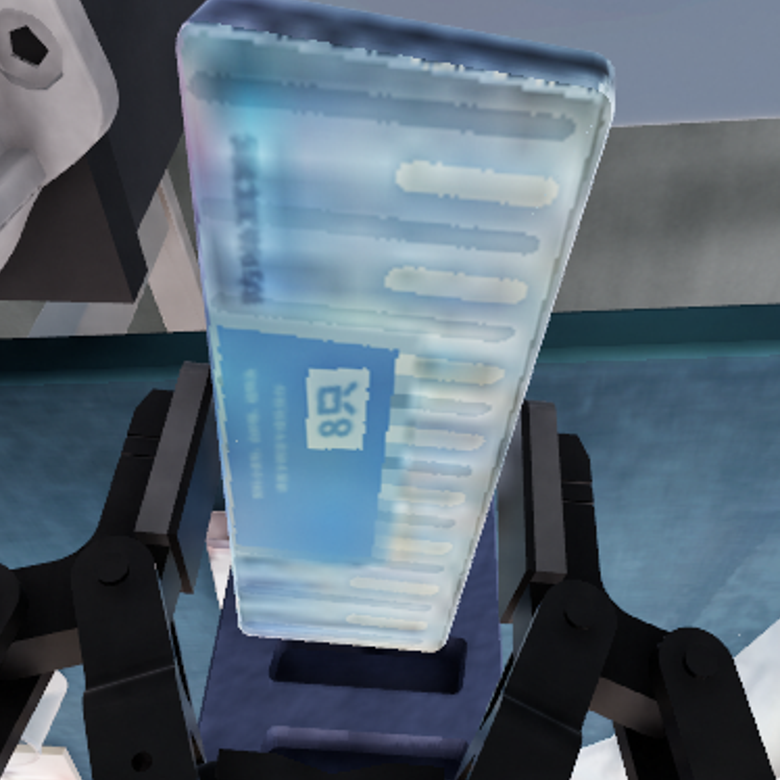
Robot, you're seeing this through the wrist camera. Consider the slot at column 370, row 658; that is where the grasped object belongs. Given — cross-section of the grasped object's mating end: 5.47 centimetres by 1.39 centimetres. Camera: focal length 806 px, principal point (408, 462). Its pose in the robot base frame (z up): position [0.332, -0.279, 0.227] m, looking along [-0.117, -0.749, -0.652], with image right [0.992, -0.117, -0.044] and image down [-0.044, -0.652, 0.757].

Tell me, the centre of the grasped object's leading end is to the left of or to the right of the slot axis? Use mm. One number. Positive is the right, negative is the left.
-7

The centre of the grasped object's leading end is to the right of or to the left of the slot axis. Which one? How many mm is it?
Left, 7 mm

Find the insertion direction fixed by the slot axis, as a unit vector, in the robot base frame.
[-0.22, -0.98, 0.00]

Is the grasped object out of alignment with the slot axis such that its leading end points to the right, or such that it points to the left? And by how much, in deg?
Left, 1°

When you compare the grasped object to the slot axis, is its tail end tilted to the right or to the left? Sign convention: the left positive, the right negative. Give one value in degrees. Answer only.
-1

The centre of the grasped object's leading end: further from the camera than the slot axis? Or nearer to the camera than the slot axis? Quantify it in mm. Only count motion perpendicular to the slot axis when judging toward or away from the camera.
Nearer, 9 mm

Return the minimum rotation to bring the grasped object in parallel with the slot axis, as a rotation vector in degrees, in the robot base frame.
[0, 0, 1]

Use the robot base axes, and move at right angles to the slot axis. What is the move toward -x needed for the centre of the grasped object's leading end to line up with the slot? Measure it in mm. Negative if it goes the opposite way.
-7

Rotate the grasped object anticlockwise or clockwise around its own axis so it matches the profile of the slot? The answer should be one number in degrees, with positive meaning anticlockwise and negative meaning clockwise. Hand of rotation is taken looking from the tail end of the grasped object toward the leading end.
0

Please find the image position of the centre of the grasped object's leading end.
(348, 624)

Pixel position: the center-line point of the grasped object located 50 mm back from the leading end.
(361, 509)

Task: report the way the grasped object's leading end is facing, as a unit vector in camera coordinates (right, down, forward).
[-0.11, 0.65, 0.75]

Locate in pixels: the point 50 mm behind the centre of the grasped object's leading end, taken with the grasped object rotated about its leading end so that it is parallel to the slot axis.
(358, 509)

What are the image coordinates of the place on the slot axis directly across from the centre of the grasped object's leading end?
(379, 598)

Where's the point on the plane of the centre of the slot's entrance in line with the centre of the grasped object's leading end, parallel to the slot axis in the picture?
(342, 683)

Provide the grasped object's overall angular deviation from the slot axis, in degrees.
1°
